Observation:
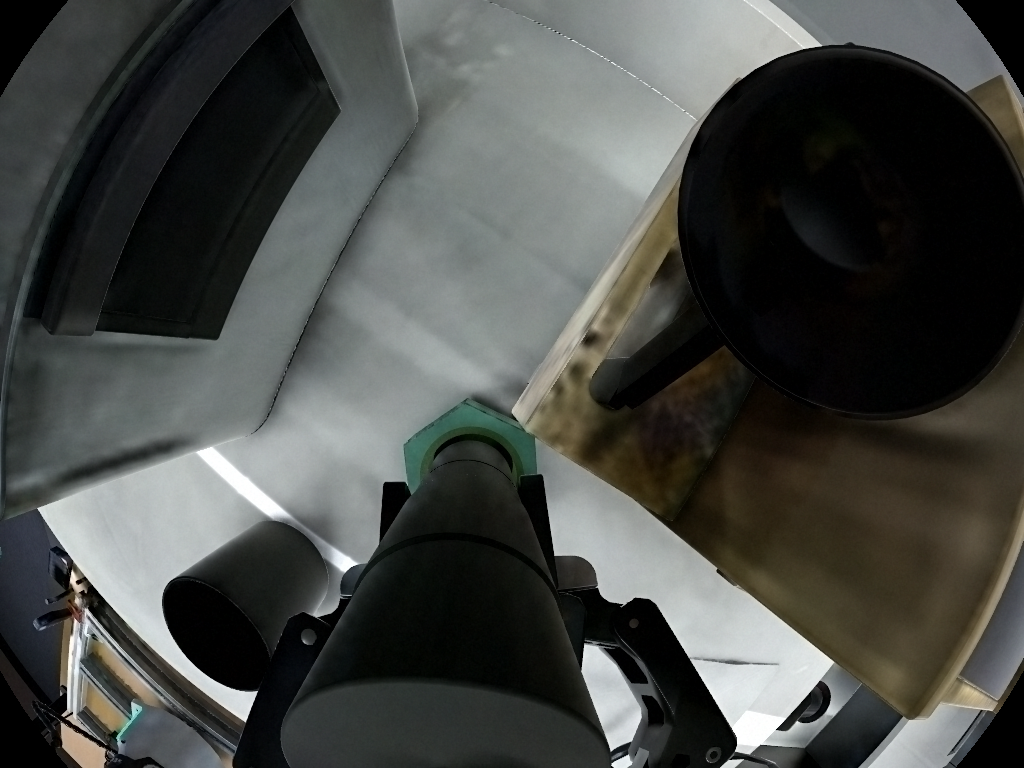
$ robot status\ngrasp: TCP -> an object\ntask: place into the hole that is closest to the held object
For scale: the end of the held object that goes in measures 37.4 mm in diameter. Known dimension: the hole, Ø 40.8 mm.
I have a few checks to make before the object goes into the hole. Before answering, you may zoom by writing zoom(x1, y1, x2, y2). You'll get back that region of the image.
zoom(280, 360, 660, 740)
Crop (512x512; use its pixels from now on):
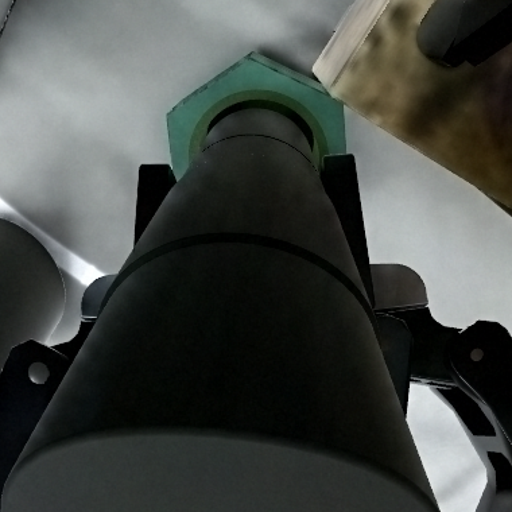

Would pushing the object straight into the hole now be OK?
Yes. It's lined up and straight, so slide it straight in.
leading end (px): (256, 163)
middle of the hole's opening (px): (258, 159)
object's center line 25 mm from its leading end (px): (254, 183)
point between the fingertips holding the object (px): (248, 173)
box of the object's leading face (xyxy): [200, 107, 312, 215]
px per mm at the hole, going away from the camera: 2.8
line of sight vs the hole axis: 15°
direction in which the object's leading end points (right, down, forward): [-0.08, 0.00, 1.00]
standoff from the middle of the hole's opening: 1.8 mm
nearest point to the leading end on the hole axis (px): (258, 160)
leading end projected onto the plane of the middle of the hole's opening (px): (256, 161)
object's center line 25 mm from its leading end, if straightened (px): (254, 185)
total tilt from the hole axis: 2°
